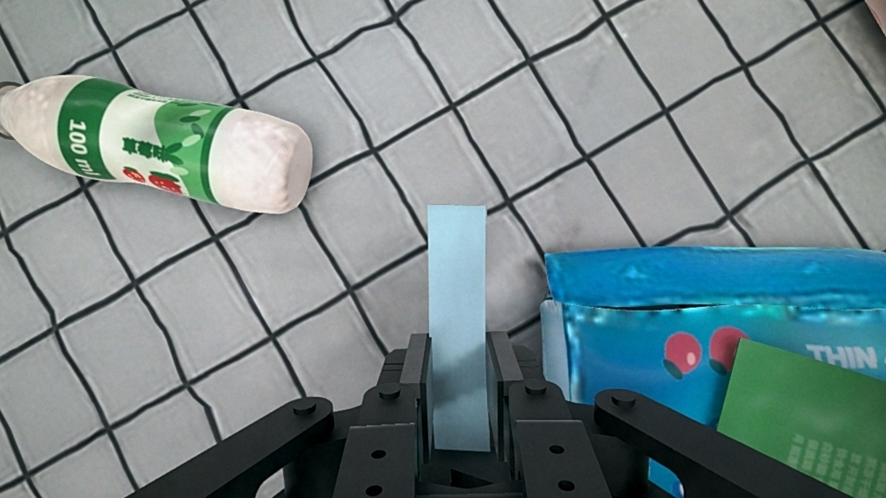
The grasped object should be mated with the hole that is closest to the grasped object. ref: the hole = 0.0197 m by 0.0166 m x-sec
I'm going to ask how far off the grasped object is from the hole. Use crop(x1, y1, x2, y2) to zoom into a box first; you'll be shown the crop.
crop(320, 178, 640, 498)
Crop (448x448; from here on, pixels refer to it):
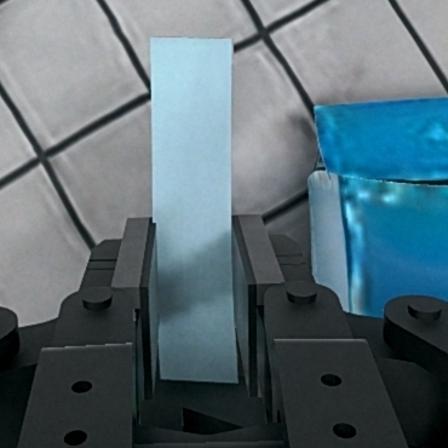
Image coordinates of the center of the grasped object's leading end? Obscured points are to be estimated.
(200, 361)
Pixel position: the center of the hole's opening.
(200, 356)
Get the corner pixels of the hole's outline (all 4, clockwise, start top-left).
(160, 339), (238, 337), (243, 375), (157, 378)
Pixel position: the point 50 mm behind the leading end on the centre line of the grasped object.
(195, 153)
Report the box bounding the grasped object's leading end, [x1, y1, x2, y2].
[156, 341, 239, 383]
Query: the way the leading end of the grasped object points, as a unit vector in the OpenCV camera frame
[0.03, 0.98, 0.20]
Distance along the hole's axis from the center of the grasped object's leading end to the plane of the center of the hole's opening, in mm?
1 mm
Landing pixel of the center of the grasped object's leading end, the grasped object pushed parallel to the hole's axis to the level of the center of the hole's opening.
(200, 366)
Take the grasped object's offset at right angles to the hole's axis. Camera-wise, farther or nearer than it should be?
Nearer
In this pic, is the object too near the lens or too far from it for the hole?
Too near
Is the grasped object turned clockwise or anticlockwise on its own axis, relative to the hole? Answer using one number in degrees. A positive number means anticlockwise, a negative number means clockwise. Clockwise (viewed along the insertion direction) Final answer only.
-6
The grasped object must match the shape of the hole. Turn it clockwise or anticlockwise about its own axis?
anticlockwise
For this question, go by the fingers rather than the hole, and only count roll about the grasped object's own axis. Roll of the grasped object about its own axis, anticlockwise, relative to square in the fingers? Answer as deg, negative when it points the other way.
-7
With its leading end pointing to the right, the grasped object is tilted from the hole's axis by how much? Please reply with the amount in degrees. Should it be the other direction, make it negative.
-1
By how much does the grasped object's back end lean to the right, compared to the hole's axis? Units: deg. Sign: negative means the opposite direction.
1
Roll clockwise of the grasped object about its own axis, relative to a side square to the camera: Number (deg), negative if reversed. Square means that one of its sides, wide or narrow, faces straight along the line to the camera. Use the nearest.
6
